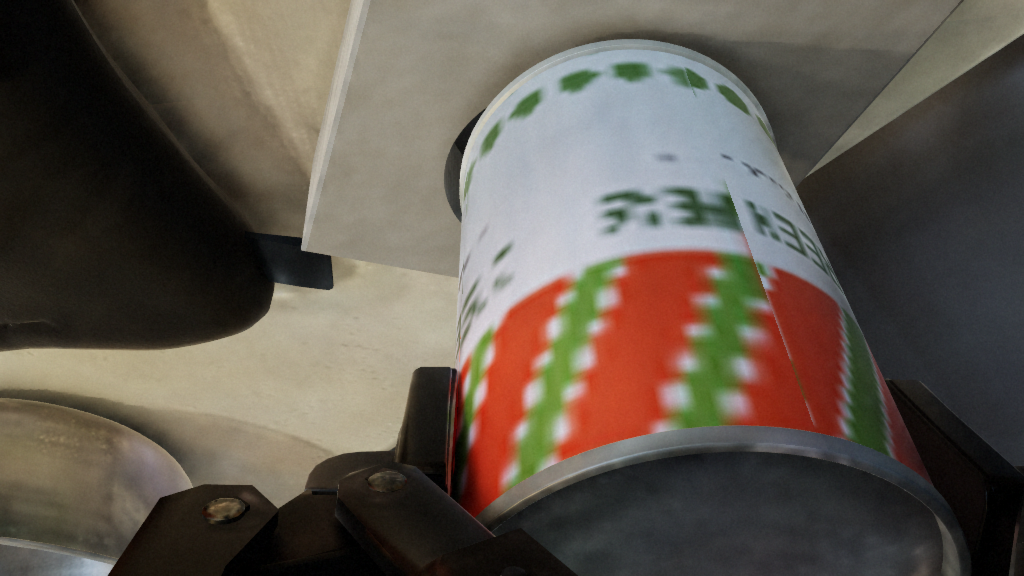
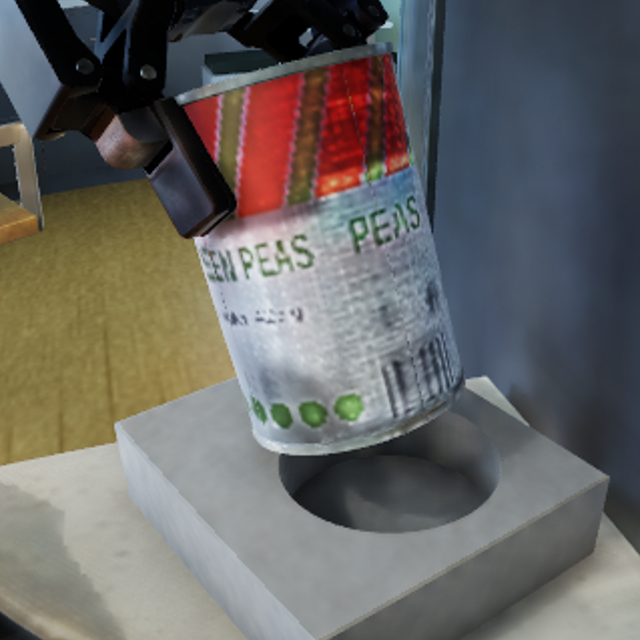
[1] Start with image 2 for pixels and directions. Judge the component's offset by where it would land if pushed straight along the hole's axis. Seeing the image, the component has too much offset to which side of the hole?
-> The left

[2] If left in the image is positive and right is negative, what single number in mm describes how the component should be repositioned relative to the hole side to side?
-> -10.7 mm

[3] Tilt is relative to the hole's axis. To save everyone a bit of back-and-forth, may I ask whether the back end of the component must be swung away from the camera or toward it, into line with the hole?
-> Toward

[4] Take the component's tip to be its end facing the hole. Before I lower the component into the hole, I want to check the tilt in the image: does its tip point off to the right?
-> Yes

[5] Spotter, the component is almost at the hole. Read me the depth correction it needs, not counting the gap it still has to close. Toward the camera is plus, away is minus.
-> +12.6 mm

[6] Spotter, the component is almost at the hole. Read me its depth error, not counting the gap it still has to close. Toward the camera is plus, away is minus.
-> -12.6 mm

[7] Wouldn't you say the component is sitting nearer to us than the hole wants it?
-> No
